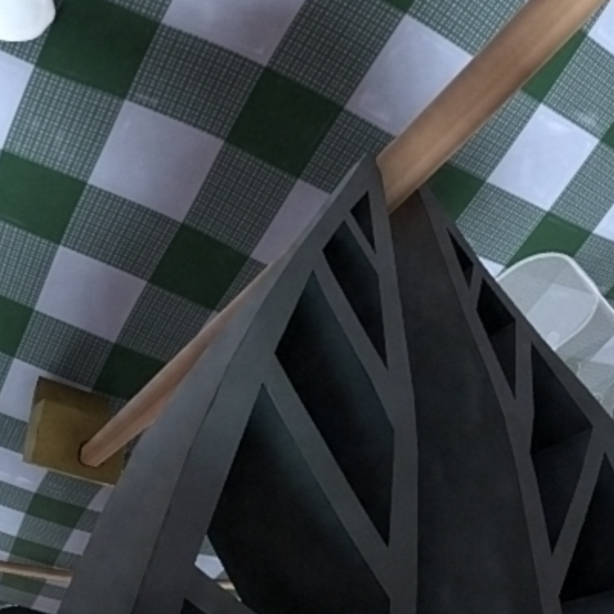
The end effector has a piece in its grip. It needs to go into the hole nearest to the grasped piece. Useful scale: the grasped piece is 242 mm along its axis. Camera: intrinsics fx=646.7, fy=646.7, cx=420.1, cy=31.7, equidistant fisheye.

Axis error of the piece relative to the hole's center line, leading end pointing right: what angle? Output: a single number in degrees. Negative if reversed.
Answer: -1
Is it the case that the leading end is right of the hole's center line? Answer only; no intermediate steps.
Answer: no
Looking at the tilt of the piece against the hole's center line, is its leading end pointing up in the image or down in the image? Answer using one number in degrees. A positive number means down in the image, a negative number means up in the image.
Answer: 11
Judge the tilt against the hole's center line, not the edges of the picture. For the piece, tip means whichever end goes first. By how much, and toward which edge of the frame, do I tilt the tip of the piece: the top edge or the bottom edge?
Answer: 11° toward the top edge
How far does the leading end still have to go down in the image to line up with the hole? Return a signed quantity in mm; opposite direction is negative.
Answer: -1.2
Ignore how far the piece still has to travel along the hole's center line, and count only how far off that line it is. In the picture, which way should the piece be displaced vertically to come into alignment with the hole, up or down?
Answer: Up
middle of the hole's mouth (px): [91, 454]
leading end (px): [89, 457]
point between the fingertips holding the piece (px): [384, 172]
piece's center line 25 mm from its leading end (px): [107, 441]
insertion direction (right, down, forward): [-0.59, 0.56, 0.58]
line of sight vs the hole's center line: 10 degrees
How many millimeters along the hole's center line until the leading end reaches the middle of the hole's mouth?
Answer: Hard to tell from nearly end-on: about 0 to 18 mm. A look from the side would help.
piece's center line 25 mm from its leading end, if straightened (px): [104, 456]
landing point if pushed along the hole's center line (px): [87, 457]
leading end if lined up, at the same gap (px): [93, 454]
